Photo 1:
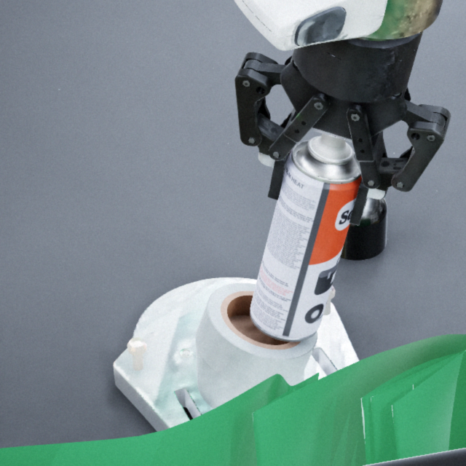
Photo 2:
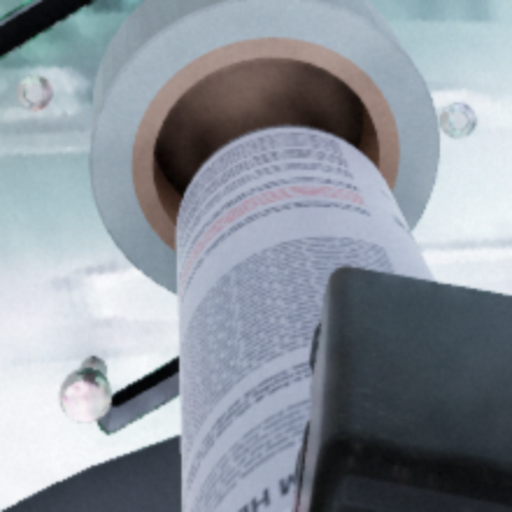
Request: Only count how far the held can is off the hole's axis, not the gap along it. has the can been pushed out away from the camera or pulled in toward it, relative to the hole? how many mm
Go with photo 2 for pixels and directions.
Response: pushed out away from the camera, 15.7 mm
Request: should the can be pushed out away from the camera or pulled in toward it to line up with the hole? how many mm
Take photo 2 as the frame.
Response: pulled in toward the camera, 15.7 mm
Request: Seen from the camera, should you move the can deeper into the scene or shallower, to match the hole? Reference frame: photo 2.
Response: Shallower
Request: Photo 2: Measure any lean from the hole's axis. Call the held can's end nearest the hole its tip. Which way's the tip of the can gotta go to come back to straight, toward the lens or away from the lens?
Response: Toward
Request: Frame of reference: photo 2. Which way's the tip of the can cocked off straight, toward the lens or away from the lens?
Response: Away
